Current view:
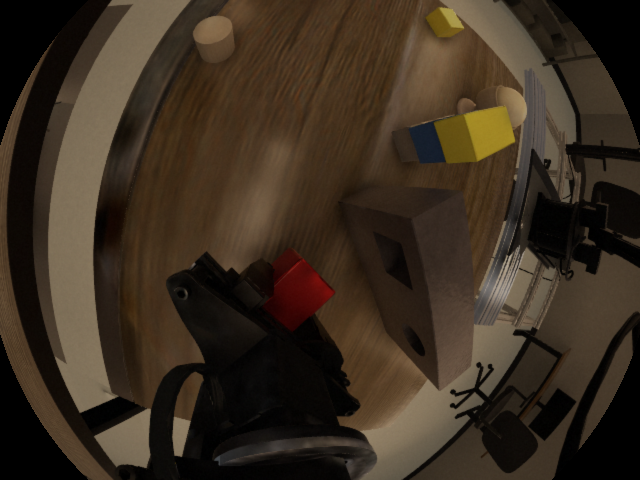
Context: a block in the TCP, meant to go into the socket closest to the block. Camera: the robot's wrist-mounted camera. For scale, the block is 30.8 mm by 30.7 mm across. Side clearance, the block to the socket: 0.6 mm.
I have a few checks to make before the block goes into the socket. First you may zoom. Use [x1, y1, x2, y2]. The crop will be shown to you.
[200, 120, 430, 350]
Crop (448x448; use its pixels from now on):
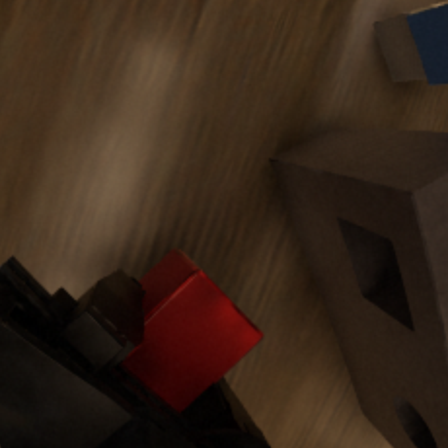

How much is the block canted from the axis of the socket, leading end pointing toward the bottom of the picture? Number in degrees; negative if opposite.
-17

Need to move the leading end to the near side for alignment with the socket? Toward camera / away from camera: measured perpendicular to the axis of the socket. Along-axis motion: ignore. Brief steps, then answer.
Leading end at [219, 288], socket at [374, 272]
Gap along the axis ≈ 43.8 mm
Pushed straight in, it lands at [337, 227]
Its miss has a component of 11.3 px to the far side
Scale that way ≈ 1.11 px/mm
Offset = 11.3 / 1.11 = 10.2 mm
Answer: Yes

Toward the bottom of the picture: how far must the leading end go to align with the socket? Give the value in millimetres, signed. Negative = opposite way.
+18.3

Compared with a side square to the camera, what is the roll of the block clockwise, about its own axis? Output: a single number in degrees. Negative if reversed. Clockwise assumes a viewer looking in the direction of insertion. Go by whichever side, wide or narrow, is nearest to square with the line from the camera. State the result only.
+24

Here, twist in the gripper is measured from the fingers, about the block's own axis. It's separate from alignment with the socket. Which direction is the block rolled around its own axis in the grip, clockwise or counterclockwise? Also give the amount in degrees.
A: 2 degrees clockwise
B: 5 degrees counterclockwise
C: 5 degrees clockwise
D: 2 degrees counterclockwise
C
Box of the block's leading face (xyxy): [176, 244, 266, 336]
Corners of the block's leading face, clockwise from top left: [176, 244], [200, 267], [266, 336], [232, 304]
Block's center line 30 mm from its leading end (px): [150, 353]
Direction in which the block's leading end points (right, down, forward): [0.72, -0.68, 0.13]
